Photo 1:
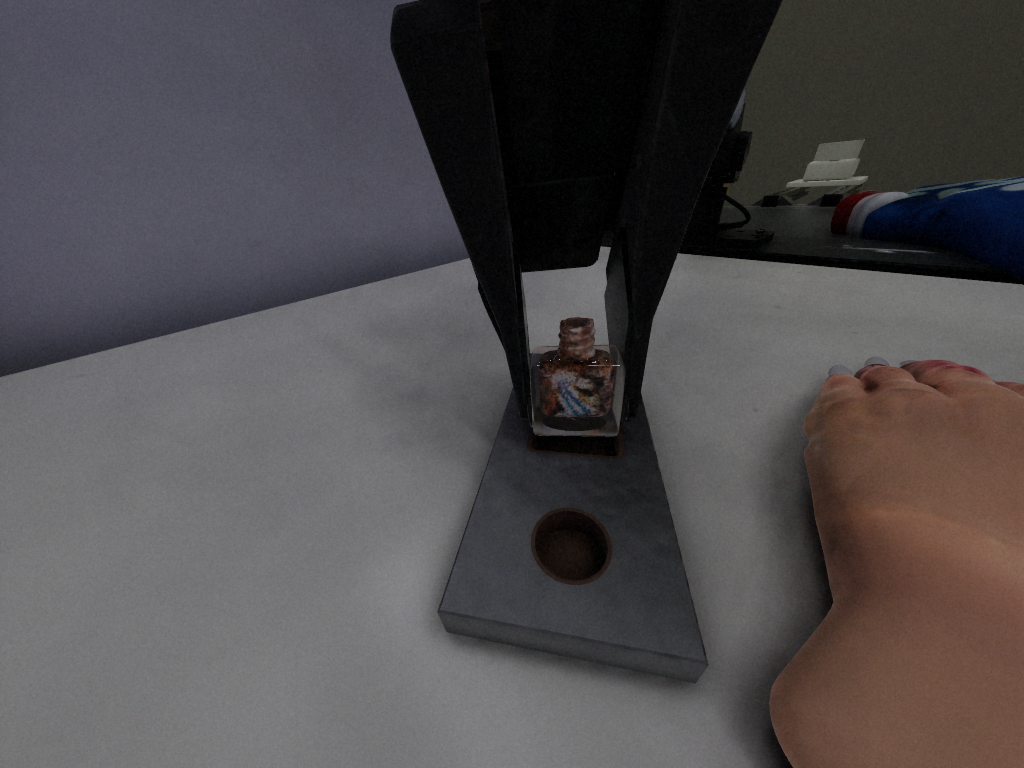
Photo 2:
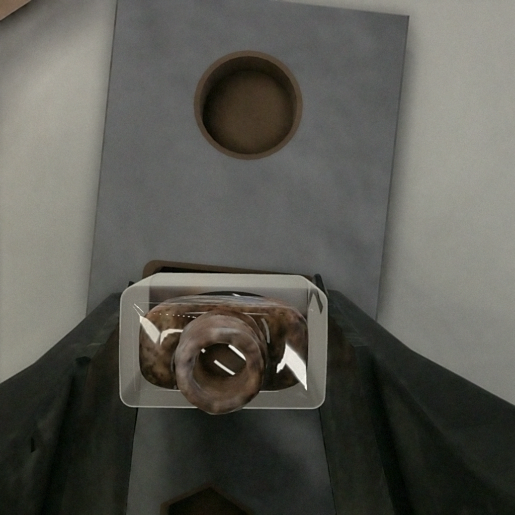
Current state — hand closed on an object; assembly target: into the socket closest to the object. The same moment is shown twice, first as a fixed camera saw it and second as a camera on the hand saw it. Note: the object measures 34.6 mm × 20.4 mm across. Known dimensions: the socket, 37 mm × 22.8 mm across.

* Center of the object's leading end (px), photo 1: [573, 422]
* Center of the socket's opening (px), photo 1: [574, 434]
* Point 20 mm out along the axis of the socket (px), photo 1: [576, 398]
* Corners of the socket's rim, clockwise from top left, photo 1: [537, 416], [616, 420], [620, 456], [530, 449]
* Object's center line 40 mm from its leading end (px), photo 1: [576, 336]
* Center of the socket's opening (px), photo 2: [226, 321]
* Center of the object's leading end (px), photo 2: [228, 319]
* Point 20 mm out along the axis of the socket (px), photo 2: [223, 334]
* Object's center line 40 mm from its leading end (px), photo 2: [221, 362]
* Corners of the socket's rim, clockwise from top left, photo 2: [152, 264], [309, 280], [299, 377], [142, 362]
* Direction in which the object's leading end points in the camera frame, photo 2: [-0.02, -0.05, 1.00]
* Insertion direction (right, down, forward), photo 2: [-0.02, -0.02, 1.00]
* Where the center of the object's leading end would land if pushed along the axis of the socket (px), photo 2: [229, 314]
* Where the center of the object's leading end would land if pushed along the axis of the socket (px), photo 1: [573, 437]

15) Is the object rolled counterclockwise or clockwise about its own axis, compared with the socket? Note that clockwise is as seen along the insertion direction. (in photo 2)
Counterclockwise

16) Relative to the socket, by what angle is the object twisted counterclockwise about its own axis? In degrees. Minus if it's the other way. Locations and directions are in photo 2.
5

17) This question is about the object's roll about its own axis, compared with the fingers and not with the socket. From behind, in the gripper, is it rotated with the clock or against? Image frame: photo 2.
with

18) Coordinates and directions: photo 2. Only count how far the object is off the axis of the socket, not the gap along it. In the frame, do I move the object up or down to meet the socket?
down

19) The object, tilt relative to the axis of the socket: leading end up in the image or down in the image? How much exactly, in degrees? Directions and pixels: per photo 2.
Up, 2°

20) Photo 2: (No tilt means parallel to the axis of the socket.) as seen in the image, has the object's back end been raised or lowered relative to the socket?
it's been lowered.

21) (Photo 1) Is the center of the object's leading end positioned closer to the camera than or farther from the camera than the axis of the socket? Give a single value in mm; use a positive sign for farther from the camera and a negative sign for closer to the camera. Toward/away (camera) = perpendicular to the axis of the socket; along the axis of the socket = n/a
-1.6
